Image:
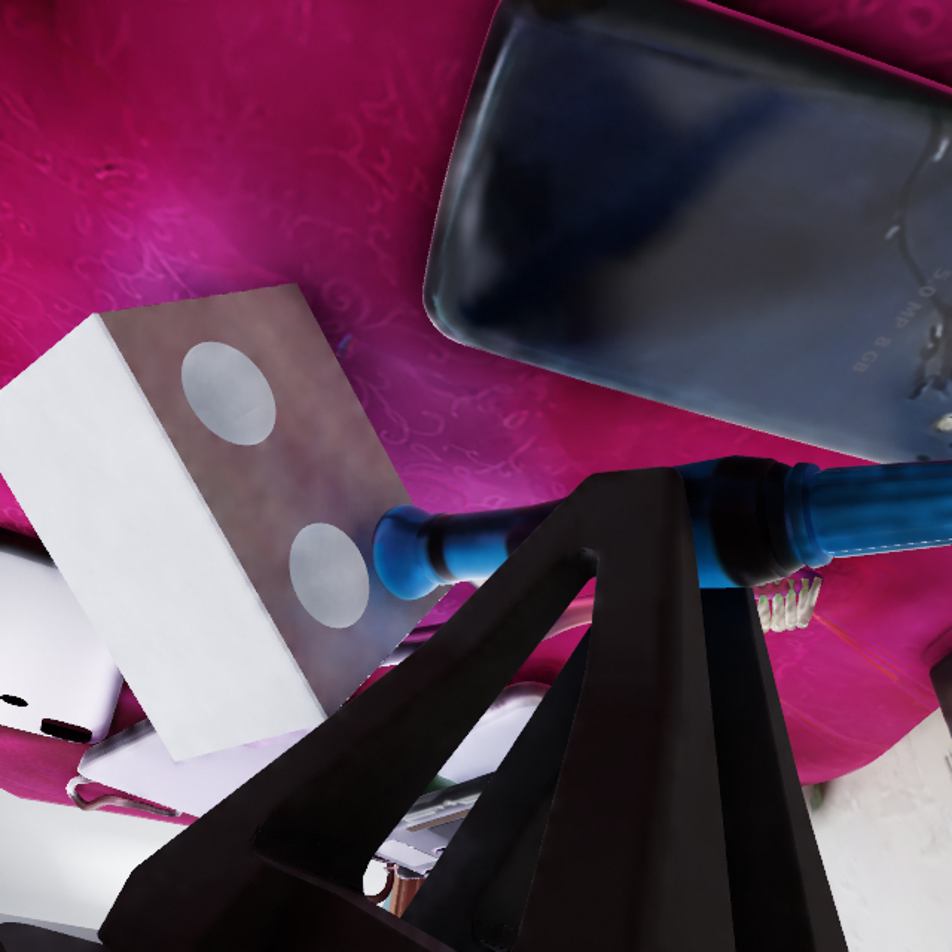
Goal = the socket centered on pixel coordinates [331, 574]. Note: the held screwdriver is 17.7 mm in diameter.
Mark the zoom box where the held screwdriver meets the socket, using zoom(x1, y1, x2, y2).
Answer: zoom(240, 390, 570, 720)
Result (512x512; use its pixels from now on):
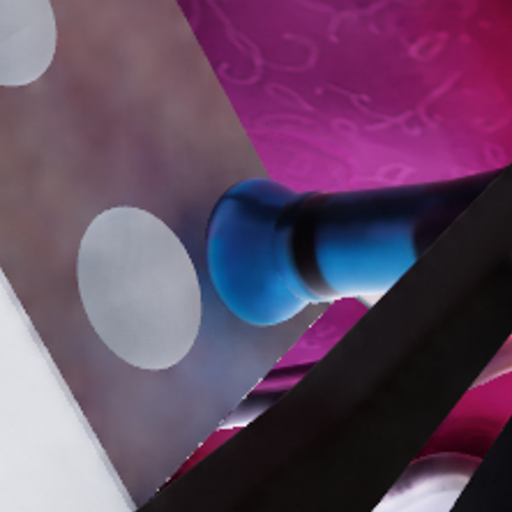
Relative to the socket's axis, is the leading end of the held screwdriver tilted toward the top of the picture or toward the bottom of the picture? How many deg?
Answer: up, 11 degrees
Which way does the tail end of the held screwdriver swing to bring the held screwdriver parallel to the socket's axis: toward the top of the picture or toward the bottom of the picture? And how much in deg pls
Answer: up, 11 degrees
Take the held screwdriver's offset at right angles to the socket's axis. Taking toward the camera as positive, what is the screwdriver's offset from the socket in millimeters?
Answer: -15.9 mm
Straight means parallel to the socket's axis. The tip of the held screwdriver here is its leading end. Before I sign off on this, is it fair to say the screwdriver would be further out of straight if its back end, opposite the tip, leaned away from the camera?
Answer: No
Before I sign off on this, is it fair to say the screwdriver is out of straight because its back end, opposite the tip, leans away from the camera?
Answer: No
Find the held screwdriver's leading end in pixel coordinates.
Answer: (257, 251)
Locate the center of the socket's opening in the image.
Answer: (142, 286)
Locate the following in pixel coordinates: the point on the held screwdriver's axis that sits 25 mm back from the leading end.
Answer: (419, 236)
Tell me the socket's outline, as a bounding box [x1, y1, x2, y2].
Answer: [77, 206, 200, 369]
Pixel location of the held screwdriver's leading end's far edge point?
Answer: (306, 234)
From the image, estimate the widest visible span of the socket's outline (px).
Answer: 168 px
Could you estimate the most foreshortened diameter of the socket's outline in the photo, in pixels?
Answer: 116 px
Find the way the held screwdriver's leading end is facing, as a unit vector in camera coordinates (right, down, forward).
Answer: [-0.75, 0.13, 0.65]
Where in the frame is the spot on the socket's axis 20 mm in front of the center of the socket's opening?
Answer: (281, 231)
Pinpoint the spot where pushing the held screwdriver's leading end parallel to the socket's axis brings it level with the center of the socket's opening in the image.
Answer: (230, 262)
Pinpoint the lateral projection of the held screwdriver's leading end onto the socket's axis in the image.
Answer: (171, 275)
